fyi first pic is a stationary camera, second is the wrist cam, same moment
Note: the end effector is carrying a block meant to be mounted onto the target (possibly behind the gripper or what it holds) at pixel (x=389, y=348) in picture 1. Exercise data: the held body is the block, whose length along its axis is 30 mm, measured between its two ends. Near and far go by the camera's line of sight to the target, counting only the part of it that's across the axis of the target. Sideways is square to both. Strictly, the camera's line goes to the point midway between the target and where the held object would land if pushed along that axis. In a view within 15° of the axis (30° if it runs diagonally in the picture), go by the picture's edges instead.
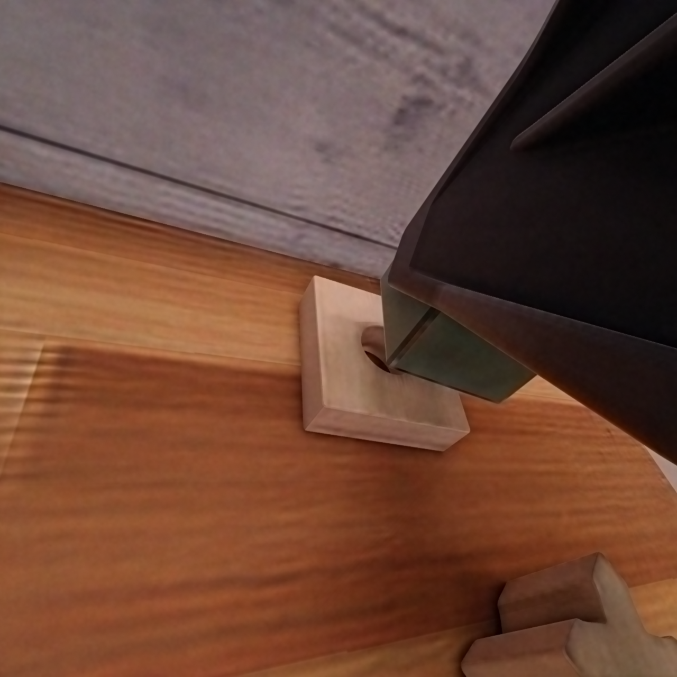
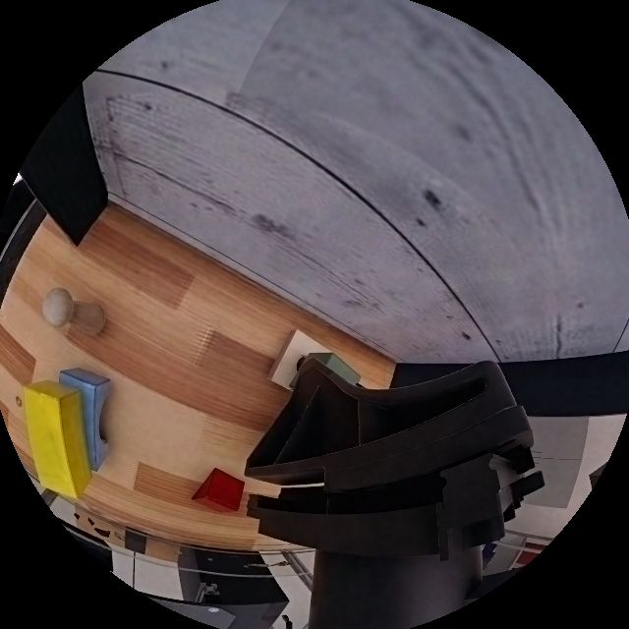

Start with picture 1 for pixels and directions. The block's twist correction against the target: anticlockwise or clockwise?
The twist correction is anticlockwise.

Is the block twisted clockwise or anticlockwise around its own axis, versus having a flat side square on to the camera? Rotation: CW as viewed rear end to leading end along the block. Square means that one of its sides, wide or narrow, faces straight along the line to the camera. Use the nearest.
Anticlockwise

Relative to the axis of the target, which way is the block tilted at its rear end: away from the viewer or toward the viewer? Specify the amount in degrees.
0°

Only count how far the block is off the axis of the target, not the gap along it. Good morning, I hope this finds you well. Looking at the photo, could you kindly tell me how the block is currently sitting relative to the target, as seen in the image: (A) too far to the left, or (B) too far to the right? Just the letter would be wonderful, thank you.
B

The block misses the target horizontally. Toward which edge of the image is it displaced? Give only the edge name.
right

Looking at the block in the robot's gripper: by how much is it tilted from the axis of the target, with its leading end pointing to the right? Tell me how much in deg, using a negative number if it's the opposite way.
1

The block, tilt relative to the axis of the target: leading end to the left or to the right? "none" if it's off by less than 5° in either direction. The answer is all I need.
none

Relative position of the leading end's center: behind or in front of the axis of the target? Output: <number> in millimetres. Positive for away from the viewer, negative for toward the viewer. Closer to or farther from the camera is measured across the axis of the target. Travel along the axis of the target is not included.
-5.3

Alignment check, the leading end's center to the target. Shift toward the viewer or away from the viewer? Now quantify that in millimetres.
5.3 mm away

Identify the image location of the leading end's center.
(435, 340)

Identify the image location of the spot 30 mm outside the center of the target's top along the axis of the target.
(458, 267)

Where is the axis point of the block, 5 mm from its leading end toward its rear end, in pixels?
(448, 326)

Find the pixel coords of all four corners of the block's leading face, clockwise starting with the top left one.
(377, 280), (472, 318), (500, 408), (384, 369)

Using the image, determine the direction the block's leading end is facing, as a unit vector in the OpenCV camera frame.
[-0.43, 0.63, 0.65]

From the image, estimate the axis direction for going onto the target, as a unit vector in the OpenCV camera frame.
[-0.44, 0.62, 0.65]

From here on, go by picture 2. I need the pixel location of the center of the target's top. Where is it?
(306, 366)

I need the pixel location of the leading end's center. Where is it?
(313, 379)

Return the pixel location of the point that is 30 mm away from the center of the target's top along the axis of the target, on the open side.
(327, 369)

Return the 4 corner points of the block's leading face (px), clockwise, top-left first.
(309, 351), (336, 373), (317, 406), (287, 386)

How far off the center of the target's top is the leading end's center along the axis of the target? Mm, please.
15.0 mm

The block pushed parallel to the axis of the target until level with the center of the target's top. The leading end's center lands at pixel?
(303, 377)

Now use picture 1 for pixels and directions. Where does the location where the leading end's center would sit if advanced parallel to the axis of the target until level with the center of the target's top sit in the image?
(400, 375)

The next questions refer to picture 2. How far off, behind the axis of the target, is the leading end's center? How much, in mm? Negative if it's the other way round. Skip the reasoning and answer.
-0.5

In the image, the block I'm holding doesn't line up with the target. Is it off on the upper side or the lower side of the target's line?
lower

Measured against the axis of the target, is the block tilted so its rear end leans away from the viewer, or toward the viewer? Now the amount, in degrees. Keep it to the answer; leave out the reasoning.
0°
